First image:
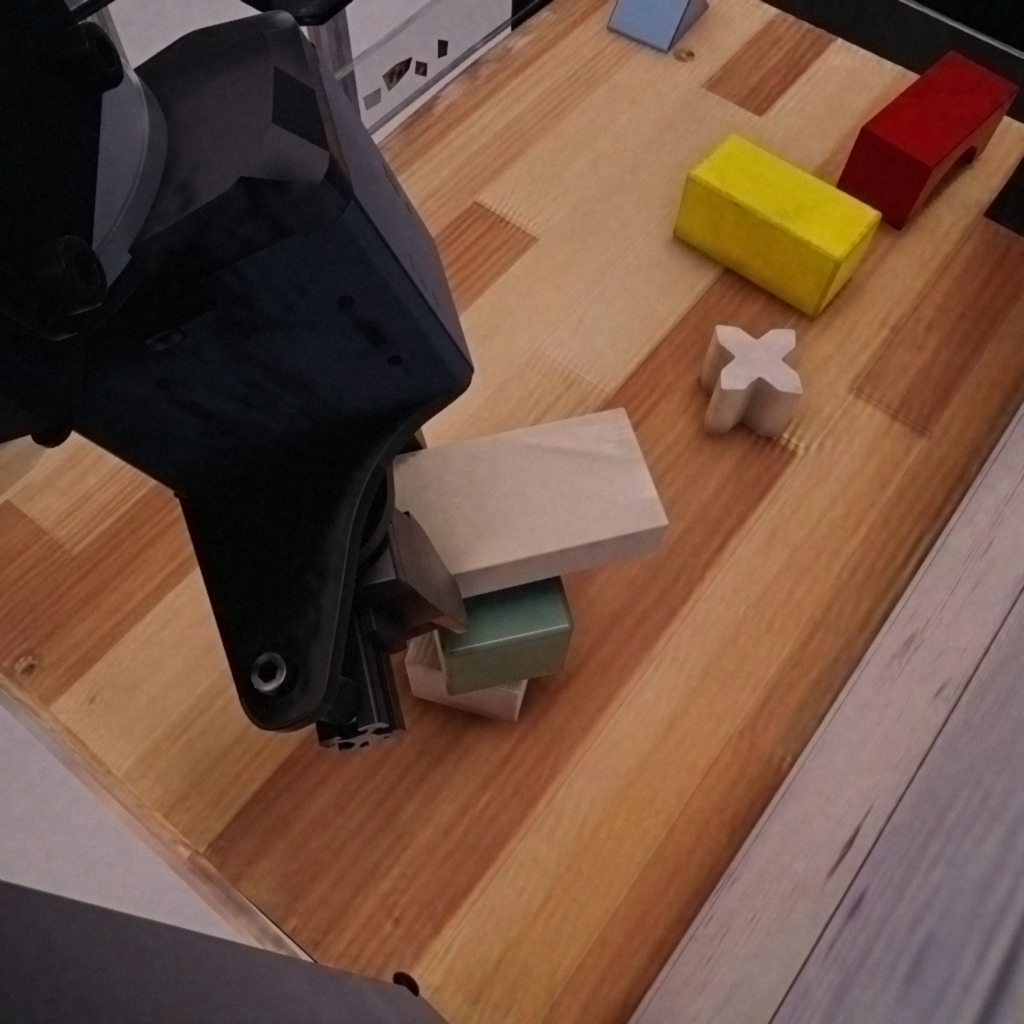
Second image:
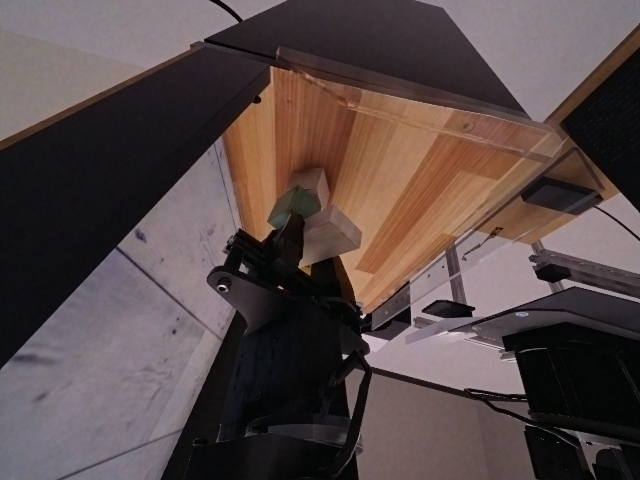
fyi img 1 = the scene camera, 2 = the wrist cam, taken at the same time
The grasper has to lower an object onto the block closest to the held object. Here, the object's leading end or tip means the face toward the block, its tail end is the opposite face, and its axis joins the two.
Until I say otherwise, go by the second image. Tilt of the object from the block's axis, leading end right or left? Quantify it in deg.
1° right
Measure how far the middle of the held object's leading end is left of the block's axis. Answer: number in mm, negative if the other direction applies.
-12
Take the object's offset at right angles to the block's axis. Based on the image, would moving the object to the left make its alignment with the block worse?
No
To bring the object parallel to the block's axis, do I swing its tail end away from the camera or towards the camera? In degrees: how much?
0°
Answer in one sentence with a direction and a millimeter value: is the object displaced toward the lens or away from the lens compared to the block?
It is displaced 5 mm toward the lens.
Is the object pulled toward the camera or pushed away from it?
pulled
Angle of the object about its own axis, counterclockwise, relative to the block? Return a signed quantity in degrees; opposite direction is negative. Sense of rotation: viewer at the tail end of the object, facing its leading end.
1
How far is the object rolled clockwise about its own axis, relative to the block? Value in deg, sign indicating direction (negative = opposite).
-1
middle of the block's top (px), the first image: (495, 584)
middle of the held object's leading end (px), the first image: (441, 538)
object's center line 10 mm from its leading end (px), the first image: (439, 517)
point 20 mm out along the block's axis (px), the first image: (496, 544)
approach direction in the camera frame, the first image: [-0.02, 0.47, 0.88]
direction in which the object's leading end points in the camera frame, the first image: [-0.03, 0.46, 0.89]
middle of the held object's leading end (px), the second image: (302, 239)
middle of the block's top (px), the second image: (290, 226)
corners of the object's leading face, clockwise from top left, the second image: (256, 245), (334, 203), (362, 231), (282, 262)
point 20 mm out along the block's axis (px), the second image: (282, 246)
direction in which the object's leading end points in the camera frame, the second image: [0.22, -0.78, 0.59]
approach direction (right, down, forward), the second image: [0.21, -0.78, 0.58]
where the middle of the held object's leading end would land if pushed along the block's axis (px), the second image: (306, 228)
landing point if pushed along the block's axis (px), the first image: (443, 560)
